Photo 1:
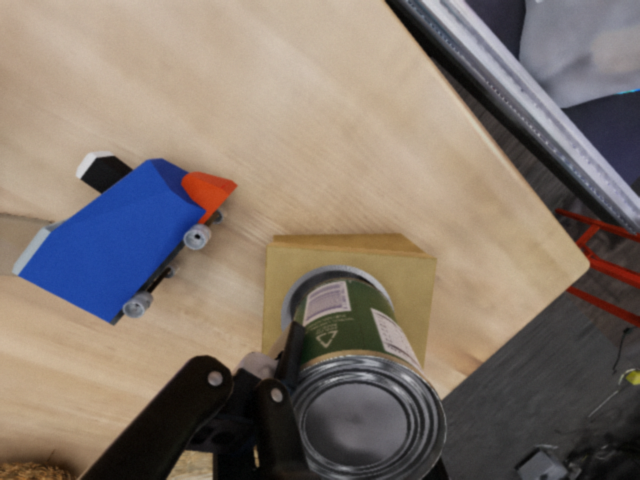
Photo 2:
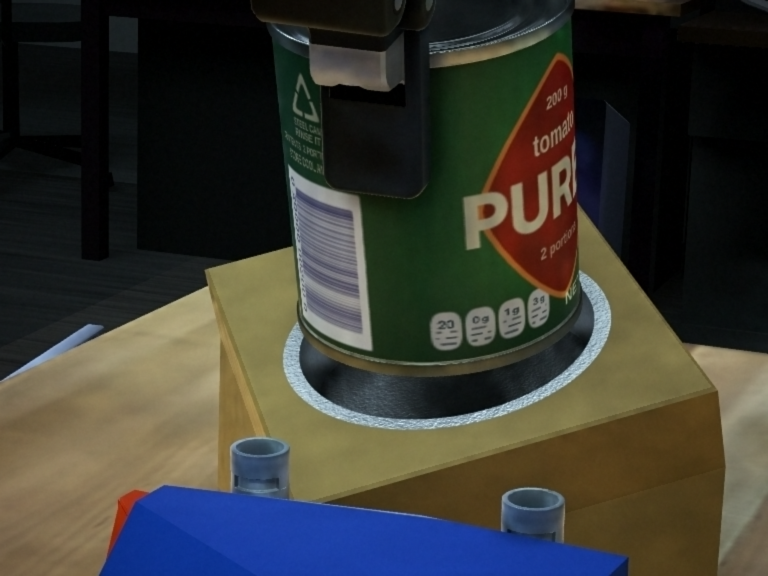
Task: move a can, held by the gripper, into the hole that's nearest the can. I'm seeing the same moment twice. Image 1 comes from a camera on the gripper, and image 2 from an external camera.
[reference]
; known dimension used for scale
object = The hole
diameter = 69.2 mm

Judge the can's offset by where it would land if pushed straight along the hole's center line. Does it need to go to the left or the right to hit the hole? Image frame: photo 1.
left
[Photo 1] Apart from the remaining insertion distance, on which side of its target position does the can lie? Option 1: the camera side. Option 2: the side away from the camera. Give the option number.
2
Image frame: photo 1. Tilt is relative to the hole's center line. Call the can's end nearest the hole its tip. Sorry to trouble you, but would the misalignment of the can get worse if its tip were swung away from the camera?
No
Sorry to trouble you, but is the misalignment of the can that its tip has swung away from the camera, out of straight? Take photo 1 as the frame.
No
